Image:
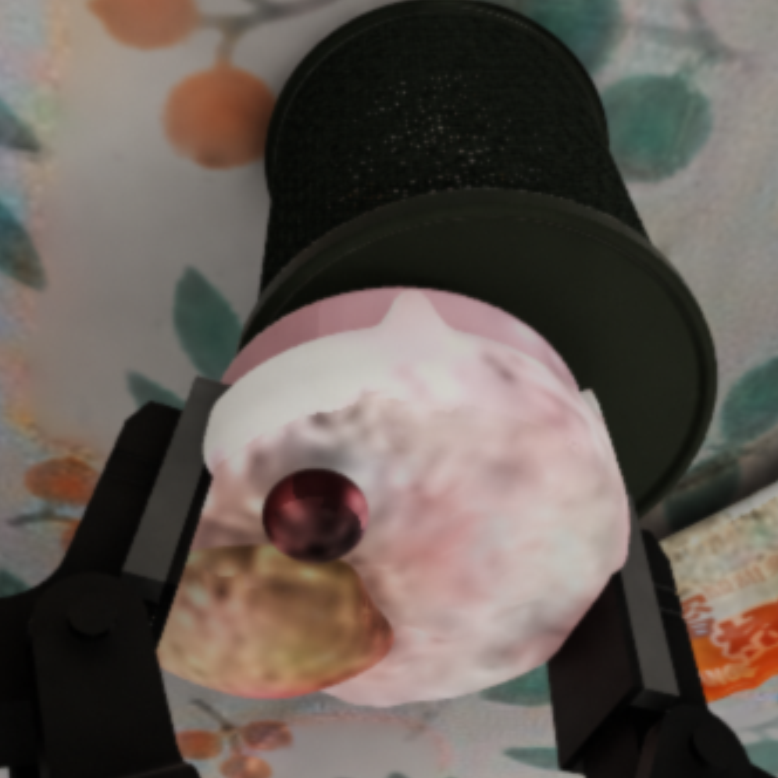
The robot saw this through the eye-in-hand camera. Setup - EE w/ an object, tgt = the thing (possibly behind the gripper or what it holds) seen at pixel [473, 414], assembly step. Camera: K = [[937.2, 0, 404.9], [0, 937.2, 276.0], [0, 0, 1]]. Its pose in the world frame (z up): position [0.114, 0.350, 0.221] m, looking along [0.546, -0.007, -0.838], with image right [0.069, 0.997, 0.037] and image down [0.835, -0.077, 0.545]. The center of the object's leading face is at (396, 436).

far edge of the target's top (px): (483, 567)
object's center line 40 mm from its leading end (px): (404, 646)
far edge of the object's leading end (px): (412, 560)
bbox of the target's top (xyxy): [242, 213, 702, 567]
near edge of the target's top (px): (460, 213)
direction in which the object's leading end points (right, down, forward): [-0.03, -0.54, 0.84]
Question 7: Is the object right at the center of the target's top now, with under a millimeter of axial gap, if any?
no
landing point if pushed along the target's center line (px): (395, 409)
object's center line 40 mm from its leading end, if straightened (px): (405, 647)
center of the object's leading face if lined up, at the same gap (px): (477, 440)
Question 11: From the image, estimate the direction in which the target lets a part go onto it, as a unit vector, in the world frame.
[0.00, 0.00, -1.00]
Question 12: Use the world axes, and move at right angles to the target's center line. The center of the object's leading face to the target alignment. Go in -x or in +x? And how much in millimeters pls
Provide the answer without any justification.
+x, 2.3 mm
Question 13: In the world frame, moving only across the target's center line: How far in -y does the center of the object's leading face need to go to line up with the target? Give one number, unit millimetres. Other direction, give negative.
-13.4
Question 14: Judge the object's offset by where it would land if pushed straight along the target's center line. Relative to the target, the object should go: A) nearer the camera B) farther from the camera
B
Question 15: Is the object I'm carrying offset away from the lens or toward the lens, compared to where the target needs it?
It's offset toward the lens.
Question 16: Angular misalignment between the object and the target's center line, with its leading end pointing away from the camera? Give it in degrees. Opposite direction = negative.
0
